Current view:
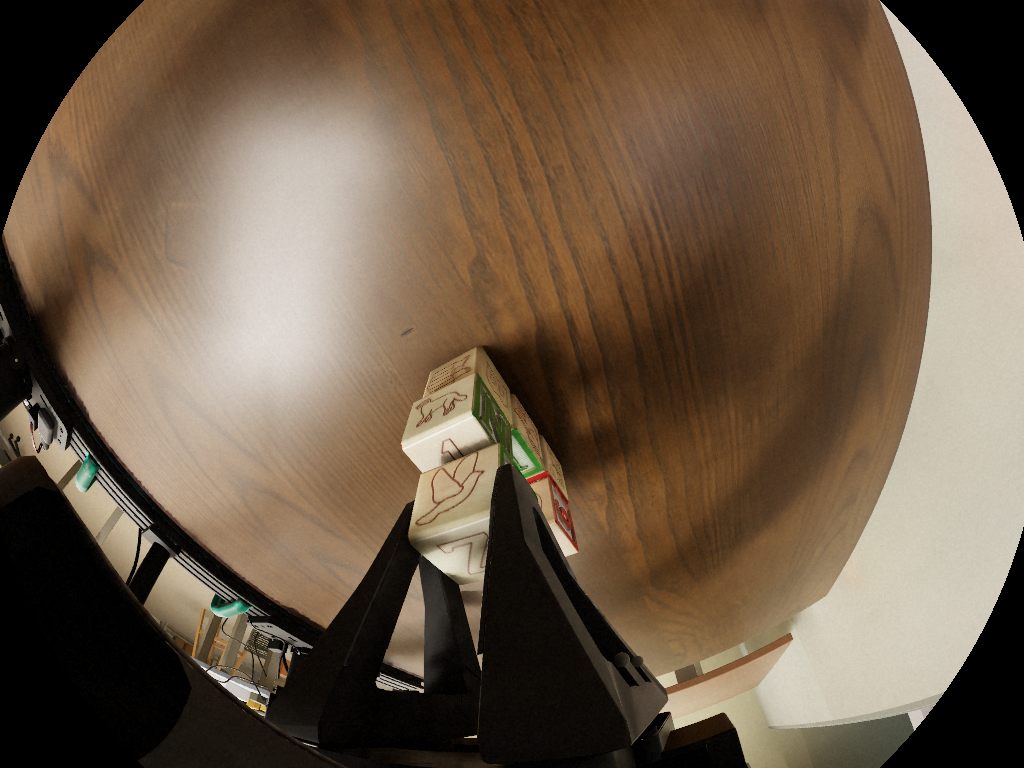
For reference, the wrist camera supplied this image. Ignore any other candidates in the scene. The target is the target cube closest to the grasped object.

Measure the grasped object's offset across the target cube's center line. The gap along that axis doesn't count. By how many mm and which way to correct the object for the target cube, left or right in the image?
9 mm right

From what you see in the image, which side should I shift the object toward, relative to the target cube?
The right

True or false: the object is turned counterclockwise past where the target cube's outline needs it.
False

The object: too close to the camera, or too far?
Too close
